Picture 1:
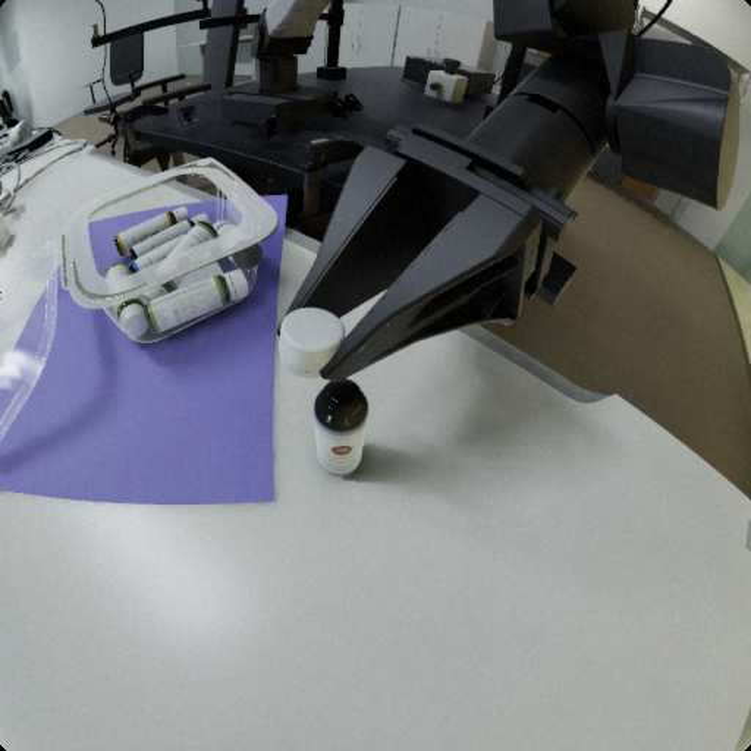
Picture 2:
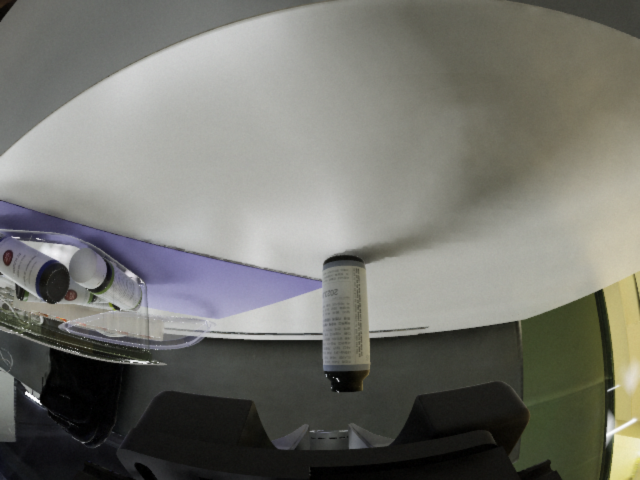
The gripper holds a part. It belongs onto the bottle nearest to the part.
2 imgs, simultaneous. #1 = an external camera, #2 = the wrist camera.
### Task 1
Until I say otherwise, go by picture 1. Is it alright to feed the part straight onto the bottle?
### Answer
Not yet. Tilt the part's tail end 8° left and 7° to the near side, pivoting on its leading end. Shift the part 12 mm right and 2 mm to the near side. Then slide it straight on.
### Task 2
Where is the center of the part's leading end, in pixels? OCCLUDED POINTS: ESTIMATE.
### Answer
(309, 355)
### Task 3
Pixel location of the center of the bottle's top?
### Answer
(341, 394)
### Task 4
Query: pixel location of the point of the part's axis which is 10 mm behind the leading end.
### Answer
(312, 334)
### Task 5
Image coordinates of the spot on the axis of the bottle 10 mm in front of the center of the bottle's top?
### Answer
(342, 380)
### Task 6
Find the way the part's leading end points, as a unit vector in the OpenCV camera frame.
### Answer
[-0.23, 0.65, 0.72]
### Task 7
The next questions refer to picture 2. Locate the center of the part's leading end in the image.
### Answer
(329, 431)
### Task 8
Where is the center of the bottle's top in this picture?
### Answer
(346, 390)
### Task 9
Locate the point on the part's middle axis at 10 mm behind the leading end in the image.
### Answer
(329, 448)
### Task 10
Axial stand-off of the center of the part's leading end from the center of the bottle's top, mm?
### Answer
24 mm
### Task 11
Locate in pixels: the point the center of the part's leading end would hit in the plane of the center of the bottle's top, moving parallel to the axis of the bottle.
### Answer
(328, 389)
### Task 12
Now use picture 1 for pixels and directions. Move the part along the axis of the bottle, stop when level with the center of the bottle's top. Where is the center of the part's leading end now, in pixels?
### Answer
(312, 391)
